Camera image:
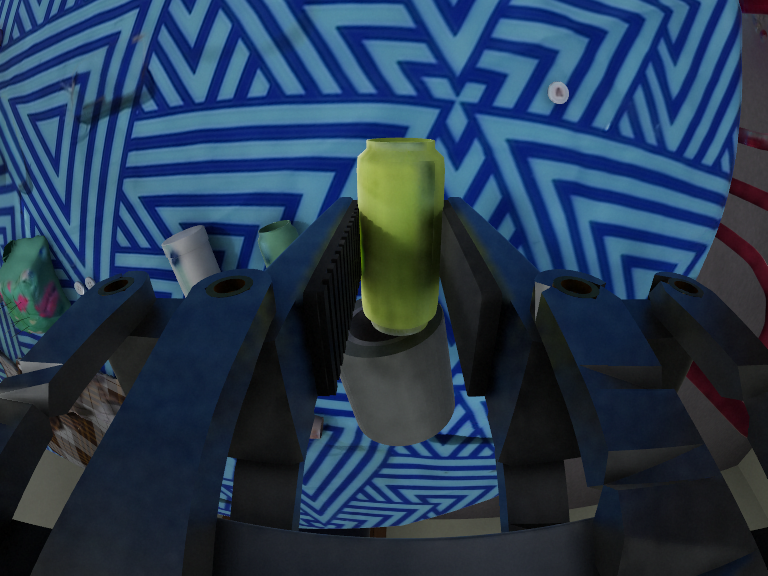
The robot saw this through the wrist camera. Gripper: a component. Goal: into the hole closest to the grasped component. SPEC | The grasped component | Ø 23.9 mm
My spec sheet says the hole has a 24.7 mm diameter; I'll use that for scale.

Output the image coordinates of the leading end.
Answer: (399, 319)

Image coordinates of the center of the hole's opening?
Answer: (383, 319)

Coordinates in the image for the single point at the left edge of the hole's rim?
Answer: (348, 327)

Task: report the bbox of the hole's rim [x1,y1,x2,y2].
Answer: [348, 300, 419, 341]

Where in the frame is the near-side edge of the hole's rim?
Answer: (387, 340)

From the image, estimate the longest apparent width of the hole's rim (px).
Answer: 72

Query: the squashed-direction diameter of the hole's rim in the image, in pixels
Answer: 38

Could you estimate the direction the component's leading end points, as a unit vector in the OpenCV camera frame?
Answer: [0.01, 0.89, 0.47]

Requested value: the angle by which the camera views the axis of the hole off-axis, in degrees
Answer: 58

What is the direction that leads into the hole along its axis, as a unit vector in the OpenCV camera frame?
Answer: [0.20, 0.87, 0.45]

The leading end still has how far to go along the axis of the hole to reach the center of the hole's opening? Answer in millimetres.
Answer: 2.7 mm

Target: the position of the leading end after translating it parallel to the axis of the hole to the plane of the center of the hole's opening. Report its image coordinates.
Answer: (401, 326)

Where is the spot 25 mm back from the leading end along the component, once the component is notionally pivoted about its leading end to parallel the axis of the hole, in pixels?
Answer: (384, 248)

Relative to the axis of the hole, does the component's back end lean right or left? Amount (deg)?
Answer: 11 deg right

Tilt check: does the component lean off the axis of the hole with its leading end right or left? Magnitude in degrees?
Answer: 11 deg left

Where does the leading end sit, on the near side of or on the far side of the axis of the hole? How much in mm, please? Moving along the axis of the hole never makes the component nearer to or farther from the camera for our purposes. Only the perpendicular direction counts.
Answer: 6.5 mm to the near side
